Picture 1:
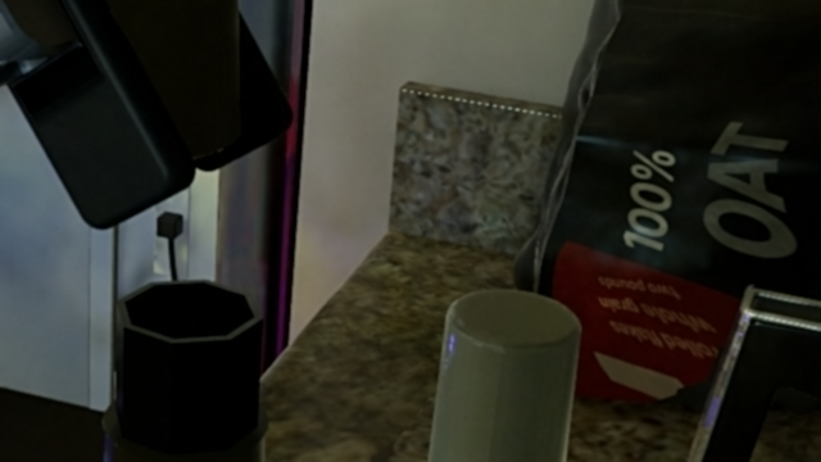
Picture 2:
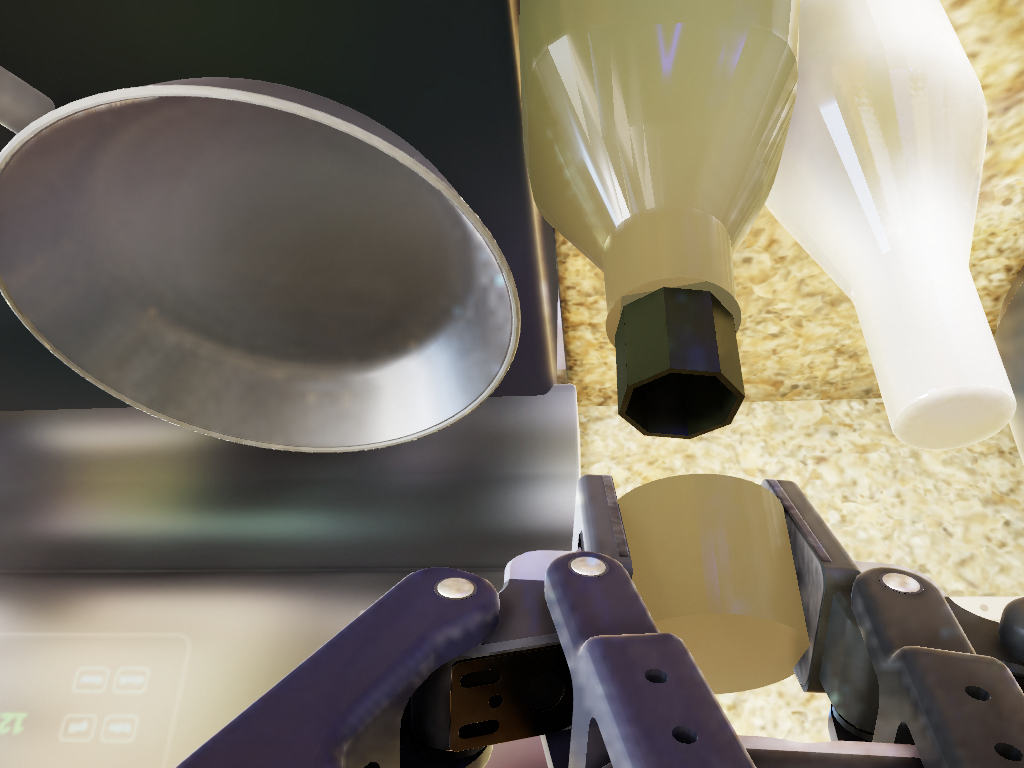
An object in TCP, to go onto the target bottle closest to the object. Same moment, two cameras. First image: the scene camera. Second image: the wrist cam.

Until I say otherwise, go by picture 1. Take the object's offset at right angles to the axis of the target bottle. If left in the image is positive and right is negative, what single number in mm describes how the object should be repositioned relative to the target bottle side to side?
-7.9 mm
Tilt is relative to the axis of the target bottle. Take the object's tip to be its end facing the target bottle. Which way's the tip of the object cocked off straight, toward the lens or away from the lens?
Toward
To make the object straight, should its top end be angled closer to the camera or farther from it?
It should be angled closer to the camera.
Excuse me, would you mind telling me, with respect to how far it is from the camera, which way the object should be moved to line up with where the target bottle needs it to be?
Nearer the camera
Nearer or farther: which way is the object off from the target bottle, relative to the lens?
Farther
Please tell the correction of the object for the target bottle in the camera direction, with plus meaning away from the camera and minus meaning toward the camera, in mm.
-3.0 mm
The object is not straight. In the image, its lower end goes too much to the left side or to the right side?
right
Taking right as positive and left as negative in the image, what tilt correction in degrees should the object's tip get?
-3.2°
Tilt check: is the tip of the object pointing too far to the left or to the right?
right
